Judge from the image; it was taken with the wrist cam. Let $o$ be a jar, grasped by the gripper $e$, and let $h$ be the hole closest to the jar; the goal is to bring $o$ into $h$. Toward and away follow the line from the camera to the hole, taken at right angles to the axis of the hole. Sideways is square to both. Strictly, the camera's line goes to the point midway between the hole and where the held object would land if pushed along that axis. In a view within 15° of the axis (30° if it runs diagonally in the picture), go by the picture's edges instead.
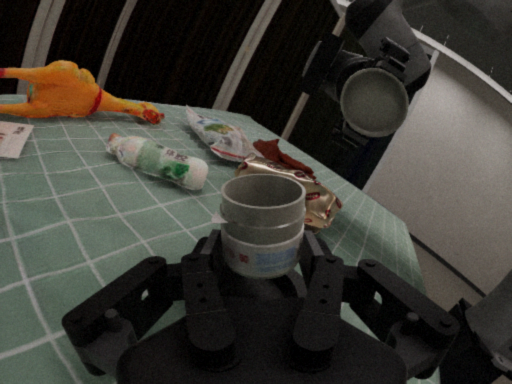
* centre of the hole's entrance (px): [266, 285]
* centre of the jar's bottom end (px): [261, 255]
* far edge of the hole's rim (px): [277, 267]
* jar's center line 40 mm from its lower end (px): [263, 198]
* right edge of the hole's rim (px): [296, 304]
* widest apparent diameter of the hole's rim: 73 px
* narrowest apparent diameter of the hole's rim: 46 px
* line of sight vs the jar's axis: 51°
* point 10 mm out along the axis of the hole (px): [273, 276]
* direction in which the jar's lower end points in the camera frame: [-0.01, 0.91, 0.41]
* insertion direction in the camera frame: [-0.44, 0.81, 0.38]
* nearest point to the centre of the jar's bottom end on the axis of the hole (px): [282, 264]
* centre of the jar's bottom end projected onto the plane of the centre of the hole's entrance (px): [246, 277]
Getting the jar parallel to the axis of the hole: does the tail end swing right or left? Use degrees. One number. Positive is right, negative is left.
+23
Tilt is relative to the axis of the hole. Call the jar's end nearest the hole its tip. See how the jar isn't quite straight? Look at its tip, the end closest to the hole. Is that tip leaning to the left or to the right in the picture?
Right
